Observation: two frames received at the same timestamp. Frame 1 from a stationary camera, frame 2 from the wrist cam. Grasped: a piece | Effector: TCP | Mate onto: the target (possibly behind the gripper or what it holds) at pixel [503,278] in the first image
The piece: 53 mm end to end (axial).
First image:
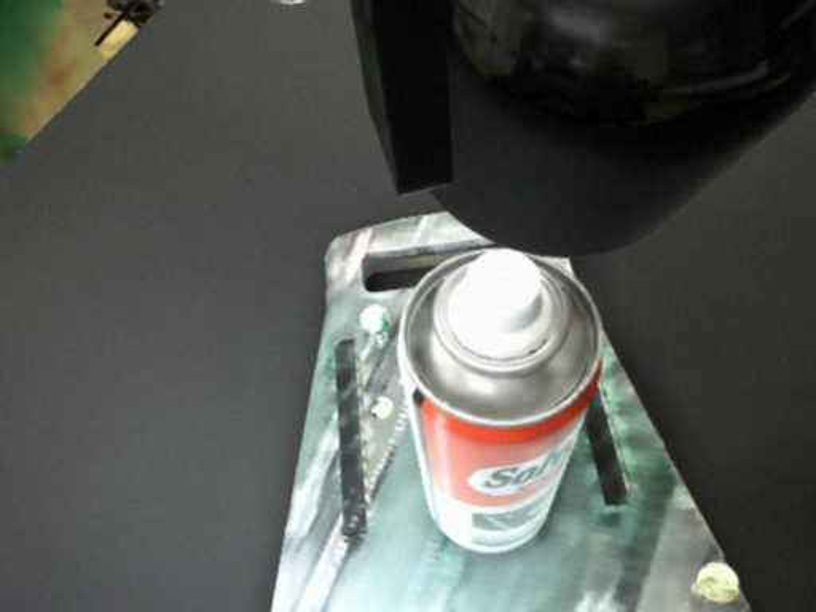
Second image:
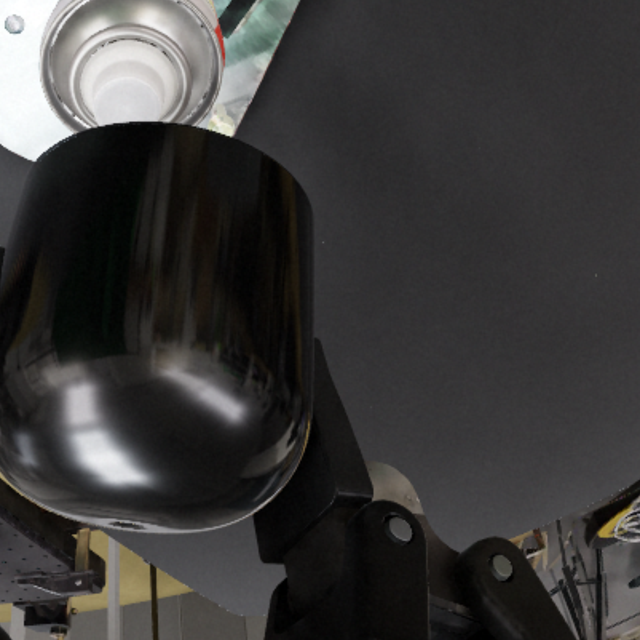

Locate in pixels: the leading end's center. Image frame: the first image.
(557, 103)

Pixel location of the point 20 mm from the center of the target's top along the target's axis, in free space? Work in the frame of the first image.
(508, 221)

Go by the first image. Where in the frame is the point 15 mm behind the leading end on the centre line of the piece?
(582, 51)

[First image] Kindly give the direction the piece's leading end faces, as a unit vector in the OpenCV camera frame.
[-0.01, 0.20, 0.98]

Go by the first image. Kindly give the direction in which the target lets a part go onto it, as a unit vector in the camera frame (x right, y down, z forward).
[0.08, 0.51, 0.85]

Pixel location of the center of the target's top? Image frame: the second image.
(126, 110)

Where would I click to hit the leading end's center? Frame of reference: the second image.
(166, 223)

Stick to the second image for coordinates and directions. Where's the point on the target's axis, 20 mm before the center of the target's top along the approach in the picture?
(123, 152)

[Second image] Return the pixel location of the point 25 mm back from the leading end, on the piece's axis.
(148, 352)

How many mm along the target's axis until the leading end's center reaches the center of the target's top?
45 mm

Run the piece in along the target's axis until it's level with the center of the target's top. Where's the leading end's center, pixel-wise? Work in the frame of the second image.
(163, 112)

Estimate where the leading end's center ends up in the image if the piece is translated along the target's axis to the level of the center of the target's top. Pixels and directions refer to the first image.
(535, 259)

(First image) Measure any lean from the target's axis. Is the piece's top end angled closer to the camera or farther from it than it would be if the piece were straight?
It's angled closer to the camera.

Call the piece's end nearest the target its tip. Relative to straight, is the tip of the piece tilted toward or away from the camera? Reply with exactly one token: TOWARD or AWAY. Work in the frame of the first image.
AWAY

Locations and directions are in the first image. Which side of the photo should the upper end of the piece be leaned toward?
The left.

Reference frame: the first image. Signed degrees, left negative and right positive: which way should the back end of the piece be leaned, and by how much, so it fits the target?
-8°

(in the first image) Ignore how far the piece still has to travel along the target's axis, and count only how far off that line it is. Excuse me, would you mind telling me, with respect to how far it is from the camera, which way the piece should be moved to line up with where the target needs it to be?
Nearer the camera

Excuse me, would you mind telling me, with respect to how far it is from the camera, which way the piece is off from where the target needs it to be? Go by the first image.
Too far from the camera

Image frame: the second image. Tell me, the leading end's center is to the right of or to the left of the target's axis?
right

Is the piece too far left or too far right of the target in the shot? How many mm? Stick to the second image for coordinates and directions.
Right, 9 mm
